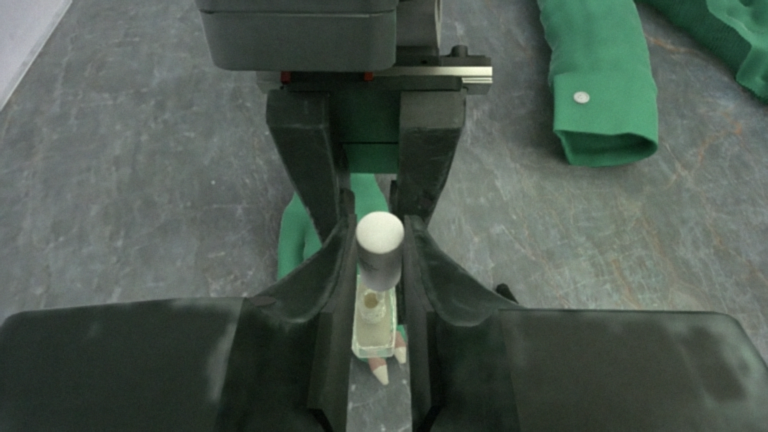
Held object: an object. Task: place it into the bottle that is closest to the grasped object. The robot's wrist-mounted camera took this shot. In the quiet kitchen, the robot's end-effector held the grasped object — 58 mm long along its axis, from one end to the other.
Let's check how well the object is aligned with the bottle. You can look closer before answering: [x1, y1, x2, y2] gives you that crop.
[330, 240, 430, 340]
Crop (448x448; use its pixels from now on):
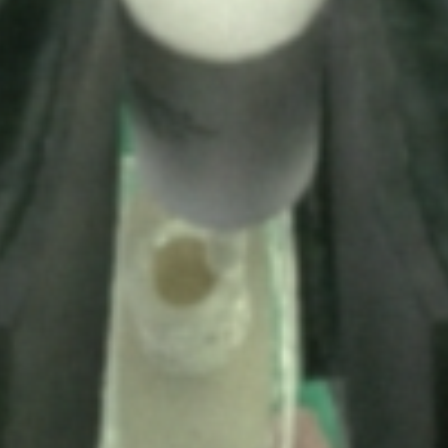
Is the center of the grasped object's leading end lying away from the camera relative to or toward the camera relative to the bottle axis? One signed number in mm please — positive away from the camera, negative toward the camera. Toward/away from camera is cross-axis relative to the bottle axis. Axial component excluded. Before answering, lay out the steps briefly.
Lower end at (226, 263), bottle at (184, 270)
Gap along the axis ≈ 2.1 mm
Pushed straight in, it lands at (227, 270)
Its miss has a component of 4.7 px toward the camera
Scale that way ≈ 10.0 px/mm
Offset = 4.7 / 10.0 = 0.5 mm
So: -0.5
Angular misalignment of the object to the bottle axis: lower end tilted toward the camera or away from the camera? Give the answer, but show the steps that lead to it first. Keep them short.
If it were straight, the object would be seen about 18° from end-on
It's seen about 21° from end-on
Its upper end leans 21 - 18 = 3° away from the camera, so its lower end points toward the camera
So: Toward
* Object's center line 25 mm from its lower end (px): (225, 155)
